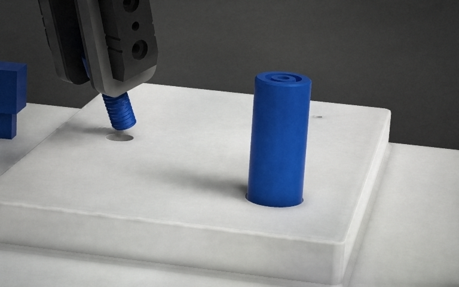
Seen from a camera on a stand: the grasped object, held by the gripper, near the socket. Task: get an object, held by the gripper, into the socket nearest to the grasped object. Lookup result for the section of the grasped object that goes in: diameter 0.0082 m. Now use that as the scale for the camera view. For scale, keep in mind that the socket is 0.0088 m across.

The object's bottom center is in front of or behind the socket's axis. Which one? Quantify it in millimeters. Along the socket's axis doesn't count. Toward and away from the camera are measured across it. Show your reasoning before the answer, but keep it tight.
Bottom at [124, 123], socket at [119, 137]
Gap along the axis ≈ 3.6 mm
Pushed straight in, it lands at [123, 134]
Its miss has a component of 3.0 px away from the viewer
Scale that way ≈ 0.84 px/mm
Offset = 3.0 / 0.84 = 3.6 mm
Answer: 3.6 mm behind
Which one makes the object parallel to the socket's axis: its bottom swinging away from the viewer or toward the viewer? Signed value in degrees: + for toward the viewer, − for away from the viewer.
+15
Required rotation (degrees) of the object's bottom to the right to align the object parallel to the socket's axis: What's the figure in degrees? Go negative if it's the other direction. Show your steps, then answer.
Bottom at [124, 123]
10 mm back along its center line: [116, 98]
If it were straight, that would be at [125, 94]
The difference has a component of 9.2 px to the left
At about 3.08 px/mm, that's 9.2 / 3.08 = 3.0 mm
Its top leans asin(3.0 / 10) = 17° that way, so its bottom points to the right
Answer: -17
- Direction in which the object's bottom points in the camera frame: [0.23, 0.82, 0.52]
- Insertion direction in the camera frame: [-0.06, 0.96, 0.28]
